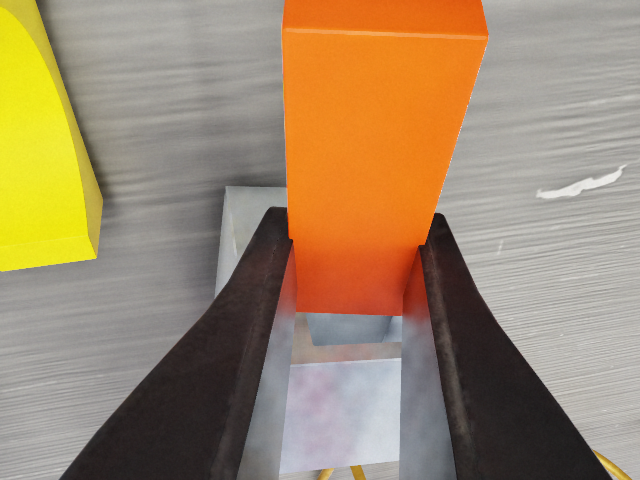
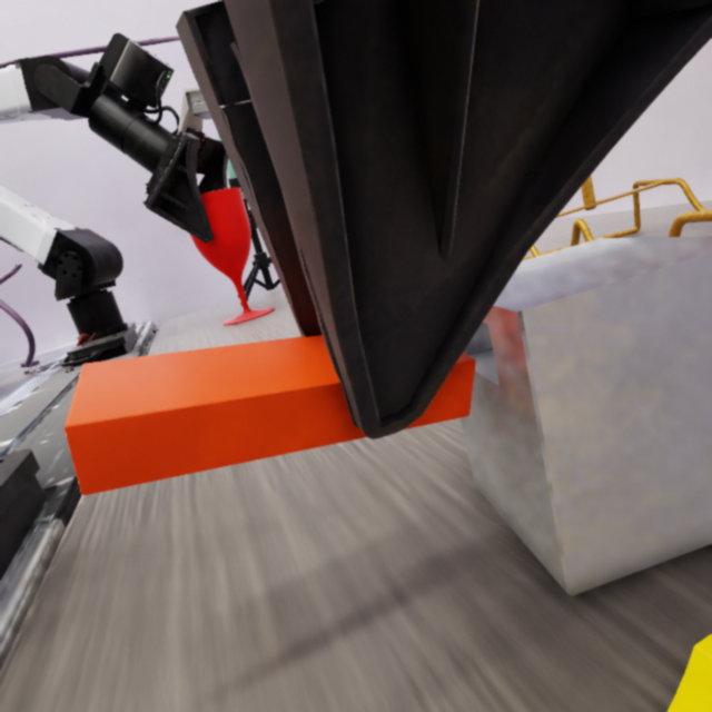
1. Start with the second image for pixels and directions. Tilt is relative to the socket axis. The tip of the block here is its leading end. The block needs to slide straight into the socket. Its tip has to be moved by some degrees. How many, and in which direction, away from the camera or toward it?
15 degrees, toward the camera.
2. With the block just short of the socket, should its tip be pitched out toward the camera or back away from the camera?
Out toward the camera
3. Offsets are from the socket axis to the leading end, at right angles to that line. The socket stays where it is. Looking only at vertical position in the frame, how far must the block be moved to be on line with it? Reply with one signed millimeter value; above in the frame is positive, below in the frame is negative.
+3.1 mm
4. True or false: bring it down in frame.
False
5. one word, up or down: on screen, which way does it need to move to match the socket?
up
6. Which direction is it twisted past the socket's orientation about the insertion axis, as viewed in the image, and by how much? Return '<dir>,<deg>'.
clockwise,12
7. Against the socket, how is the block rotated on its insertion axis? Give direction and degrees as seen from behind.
Clockwise 12°
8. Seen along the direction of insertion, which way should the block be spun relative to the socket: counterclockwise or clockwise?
It should be spun counterclockwise.
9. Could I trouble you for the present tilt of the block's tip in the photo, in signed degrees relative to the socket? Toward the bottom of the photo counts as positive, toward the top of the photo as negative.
+7°
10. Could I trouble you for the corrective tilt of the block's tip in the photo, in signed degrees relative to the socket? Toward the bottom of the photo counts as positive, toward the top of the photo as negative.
-7°
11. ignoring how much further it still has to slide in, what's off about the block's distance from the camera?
it's too close
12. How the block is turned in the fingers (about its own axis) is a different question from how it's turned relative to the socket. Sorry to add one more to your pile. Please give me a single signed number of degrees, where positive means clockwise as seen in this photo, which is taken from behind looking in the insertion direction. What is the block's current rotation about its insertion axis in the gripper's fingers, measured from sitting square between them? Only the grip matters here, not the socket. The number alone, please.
-3
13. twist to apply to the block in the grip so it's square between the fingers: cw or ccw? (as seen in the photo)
cw
